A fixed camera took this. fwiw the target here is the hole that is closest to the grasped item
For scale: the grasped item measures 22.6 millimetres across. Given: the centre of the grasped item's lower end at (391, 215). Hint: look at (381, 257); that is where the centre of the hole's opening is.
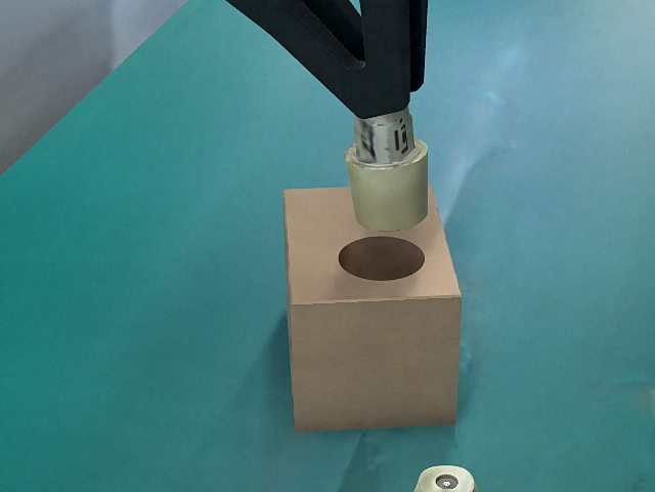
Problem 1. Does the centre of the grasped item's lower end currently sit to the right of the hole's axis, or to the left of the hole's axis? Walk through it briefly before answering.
Bottom at (391, 215), hole at (381, 257)
Gap along the axis ≈ 10.5 mm
Pushed straight in, it lands at (391, 247)
Its miss has a component of 9.7 px right
Scale that way ≈ 3.6 px/mm
Offset = 9.7 / 3.6 = 2.7 mm
So: Right

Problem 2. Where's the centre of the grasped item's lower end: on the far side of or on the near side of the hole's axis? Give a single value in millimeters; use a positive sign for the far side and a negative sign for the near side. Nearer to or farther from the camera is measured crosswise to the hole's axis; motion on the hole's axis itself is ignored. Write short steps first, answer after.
Bottom at (391, 215), hole at (381, 257)
Gap along the axis ≈ 10.5 mm
Pushed straight in, it lands at (391, 247)
Its miss has a component of 10.1 px to the far side
Scale that way ≈ 1.87 px/mm
Offset = 10.1 / 1.87 = 5.4 mm
So: 5.4

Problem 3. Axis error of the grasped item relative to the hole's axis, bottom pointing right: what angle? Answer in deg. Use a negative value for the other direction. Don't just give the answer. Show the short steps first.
Bottom at (391, 215)
20 mm back along its center line: (385, 149)
If it were straight, that would be at (392, 150)
The difference has a component of 7.0 px left
At about 3.73 px/mm, that's 7.0 / 3.73 = 1.9 mm
Its tail end leans asin(1.9 / 20) = 5° that way, so its bottom points right
So: 5

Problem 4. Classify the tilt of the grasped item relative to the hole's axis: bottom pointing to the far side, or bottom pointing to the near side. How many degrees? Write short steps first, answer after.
If it were straight, the grasped item would be seen about 60° from end-on
It's seen about 63° from end-on
Its tail end leans 63 - 60 = 3° to the far side, so its bottom points to the near side
So: Near side, 3°
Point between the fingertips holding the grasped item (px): (392, 103)
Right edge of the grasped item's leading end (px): (428, 212)
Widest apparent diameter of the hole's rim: 86 px
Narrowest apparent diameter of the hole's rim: 44 px
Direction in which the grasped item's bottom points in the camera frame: [0.10, 0.88, 0.47]
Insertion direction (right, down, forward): [0.01, 0.86, 0.51]
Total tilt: 6°
